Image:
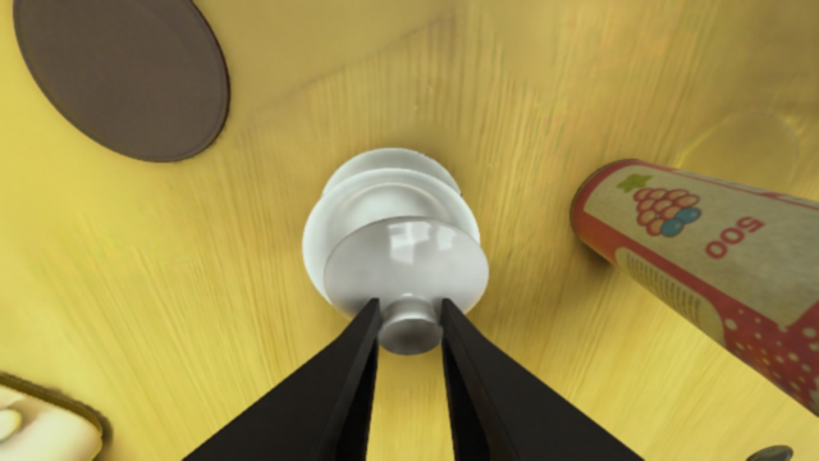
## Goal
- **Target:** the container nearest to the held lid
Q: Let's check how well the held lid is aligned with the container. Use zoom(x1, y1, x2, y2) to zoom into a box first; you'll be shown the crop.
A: zoom(290, 130, 600, 440)
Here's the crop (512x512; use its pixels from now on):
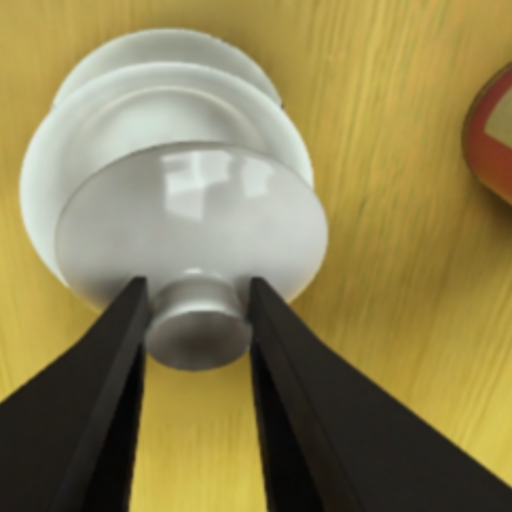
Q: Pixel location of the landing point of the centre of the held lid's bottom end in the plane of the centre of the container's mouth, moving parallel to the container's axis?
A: x=190, y=223
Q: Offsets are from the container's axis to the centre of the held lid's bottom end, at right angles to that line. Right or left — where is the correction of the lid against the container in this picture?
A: Left
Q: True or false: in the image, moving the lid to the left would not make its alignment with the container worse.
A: True
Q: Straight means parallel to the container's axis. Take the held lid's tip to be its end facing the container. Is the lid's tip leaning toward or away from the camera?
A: It's leaning toward the camera.
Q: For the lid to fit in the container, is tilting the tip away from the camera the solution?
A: Yes
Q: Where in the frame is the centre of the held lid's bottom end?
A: x=192, y=250
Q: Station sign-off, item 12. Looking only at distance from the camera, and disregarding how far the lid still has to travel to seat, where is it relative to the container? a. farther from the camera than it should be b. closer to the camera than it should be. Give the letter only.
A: a
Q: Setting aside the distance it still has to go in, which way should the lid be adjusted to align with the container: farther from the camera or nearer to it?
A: Nearer
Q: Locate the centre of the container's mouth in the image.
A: x=168, y=207
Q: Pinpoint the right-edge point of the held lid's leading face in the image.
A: x=325, y=243
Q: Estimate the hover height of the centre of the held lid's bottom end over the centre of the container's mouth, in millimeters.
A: 14.5 mm
